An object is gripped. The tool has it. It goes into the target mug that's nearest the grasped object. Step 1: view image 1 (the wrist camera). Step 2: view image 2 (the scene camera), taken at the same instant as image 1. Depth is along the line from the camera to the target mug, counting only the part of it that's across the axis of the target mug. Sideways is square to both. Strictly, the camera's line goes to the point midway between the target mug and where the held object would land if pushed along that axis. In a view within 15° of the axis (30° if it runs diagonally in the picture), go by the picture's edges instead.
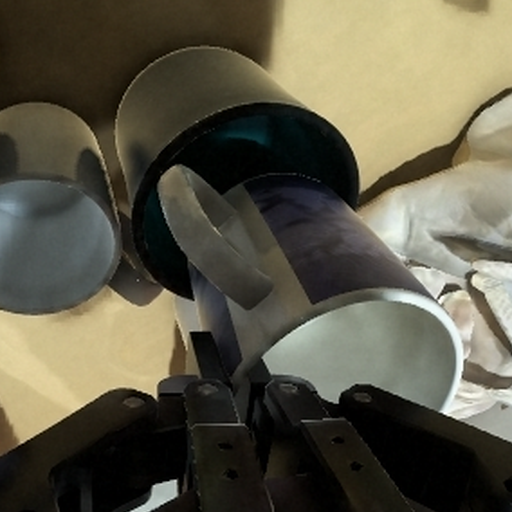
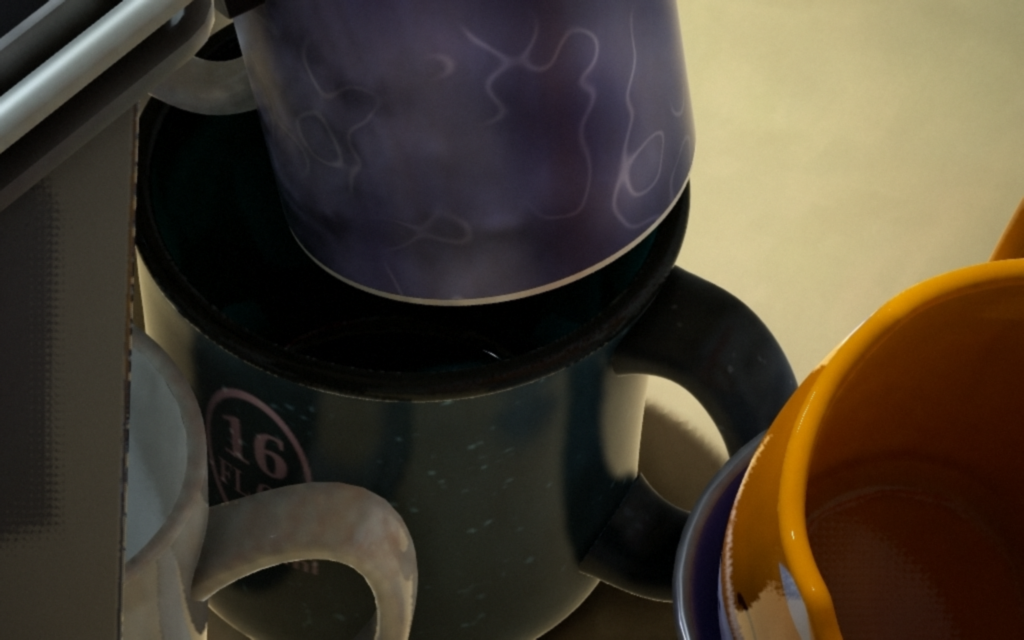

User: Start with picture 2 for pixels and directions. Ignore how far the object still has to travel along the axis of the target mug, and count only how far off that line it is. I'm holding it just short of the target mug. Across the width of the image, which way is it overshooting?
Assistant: To the right.

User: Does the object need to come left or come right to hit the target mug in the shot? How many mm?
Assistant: Left, 13.9 mm

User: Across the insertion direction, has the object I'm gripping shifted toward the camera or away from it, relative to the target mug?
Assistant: It has shifted toward the camera.

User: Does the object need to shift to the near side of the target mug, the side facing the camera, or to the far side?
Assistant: far

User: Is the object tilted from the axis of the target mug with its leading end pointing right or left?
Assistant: Right

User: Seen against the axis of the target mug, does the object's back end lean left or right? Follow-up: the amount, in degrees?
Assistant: Left, 12°

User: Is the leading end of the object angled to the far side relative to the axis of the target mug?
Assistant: No

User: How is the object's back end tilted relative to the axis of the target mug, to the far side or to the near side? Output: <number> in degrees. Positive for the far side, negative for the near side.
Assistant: +6
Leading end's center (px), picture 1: (274, 256)
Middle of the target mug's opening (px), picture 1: (253, 218)
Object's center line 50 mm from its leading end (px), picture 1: (309, 322)
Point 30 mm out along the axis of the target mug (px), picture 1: (277, 263)
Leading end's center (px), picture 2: (488, 165)
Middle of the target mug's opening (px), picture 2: (410, 174)
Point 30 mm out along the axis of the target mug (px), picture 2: (415, 56)
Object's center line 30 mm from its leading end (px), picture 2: (461, 34)
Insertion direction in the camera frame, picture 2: [-0.05, 0.66, 0.75]
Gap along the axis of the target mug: 10.2 mm
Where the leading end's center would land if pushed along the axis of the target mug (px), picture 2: (486, 204)
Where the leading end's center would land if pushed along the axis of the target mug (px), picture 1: (266, 241)
